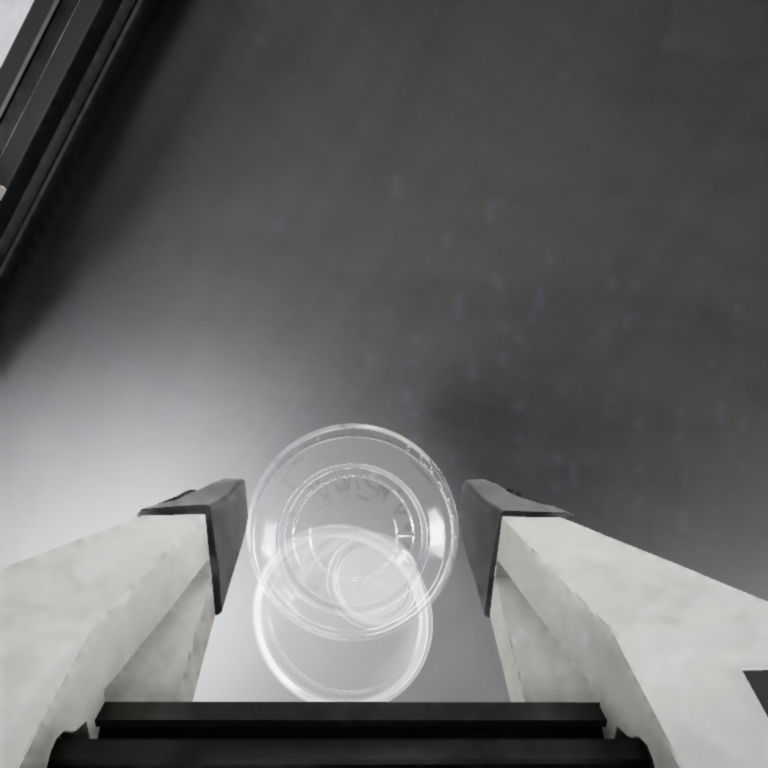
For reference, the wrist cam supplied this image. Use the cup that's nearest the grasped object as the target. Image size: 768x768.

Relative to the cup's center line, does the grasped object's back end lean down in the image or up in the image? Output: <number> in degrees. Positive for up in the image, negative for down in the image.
1

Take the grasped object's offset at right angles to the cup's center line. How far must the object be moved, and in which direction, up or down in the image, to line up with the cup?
22.1 mm down

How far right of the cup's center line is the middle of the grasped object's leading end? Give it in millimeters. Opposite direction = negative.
5.3

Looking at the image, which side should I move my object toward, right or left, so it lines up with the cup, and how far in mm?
Left, 5.3 mm

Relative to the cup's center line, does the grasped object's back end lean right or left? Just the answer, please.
right
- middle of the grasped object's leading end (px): (353, 531)
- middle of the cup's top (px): (338, 619)
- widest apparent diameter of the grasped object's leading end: 217 px
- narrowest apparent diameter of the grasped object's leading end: 210 px
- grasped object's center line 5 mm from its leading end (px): (353, 535)
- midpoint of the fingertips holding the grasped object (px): (353, 518)
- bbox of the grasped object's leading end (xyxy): [247, 424, 457, 639]
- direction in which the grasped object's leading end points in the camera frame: [-0.04, 0.02, 1.00]
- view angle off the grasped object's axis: 10°
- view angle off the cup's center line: 23°
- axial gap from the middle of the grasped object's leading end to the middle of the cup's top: 6.9 mm
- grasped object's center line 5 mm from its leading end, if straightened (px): (347, 536)
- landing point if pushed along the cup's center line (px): (360, 525)
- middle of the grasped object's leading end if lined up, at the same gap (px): (330, 628)
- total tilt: 14°
